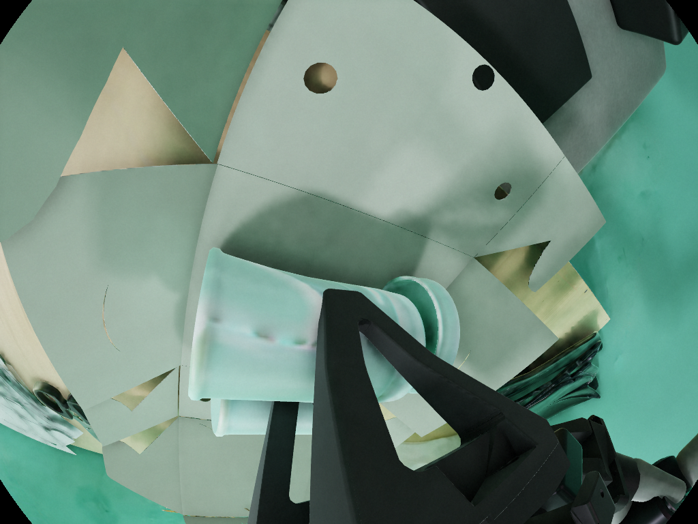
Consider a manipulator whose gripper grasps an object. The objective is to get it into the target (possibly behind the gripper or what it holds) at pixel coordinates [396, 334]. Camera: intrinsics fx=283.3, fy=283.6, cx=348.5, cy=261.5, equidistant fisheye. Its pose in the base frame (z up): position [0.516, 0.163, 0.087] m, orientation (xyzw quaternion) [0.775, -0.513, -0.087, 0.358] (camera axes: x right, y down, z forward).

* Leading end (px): (386, 347)
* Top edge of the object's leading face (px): (391, 293)
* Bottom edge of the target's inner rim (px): (390, 389)
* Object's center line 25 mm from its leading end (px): (334, 342)
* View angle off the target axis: 50.3°
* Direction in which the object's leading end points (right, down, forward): [0.86, 0.22, 0.46]
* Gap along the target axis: 3 mm
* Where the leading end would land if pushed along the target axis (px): (391, 347)
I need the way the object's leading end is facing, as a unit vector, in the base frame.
[0.00, -1.00, 0.01]
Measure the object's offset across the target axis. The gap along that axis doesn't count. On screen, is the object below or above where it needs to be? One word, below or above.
below
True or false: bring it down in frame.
False
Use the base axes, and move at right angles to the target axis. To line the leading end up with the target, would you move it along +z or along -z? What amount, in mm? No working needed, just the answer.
3 mm -z
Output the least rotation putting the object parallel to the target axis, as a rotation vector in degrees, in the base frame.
[0, 0, 0]
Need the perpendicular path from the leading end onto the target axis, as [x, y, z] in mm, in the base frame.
[5.7, 0.0, -3.2]
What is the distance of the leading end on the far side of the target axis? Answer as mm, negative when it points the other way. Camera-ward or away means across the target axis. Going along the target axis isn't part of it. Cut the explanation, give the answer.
3
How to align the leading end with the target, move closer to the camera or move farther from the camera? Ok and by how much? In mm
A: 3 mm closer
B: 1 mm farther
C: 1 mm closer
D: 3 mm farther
A
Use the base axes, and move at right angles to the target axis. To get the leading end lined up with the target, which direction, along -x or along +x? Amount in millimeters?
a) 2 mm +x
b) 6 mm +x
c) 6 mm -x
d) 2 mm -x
b
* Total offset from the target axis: 7 mm
